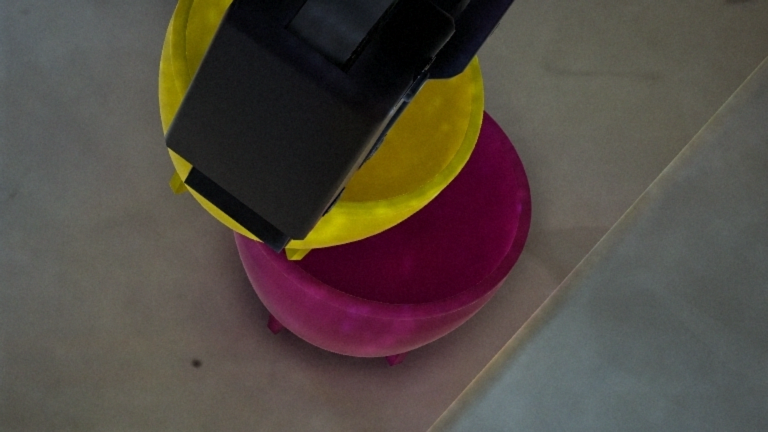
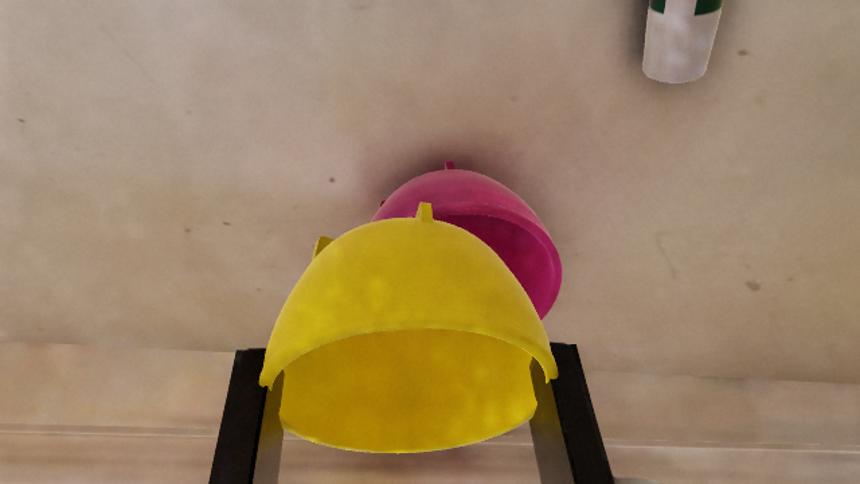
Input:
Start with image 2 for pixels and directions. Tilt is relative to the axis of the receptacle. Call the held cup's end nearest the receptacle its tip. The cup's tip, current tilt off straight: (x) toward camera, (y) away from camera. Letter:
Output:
x
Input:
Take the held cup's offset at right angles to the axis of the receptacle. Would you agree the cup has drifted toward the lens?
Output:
Yes
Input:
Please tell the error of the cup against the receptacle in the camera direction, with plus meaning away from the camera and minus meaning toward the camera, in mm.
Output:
-21.3 mm
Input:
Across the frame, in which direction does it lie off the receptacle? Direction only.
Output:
left
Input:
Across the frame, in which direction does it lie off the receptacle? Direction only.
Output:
left
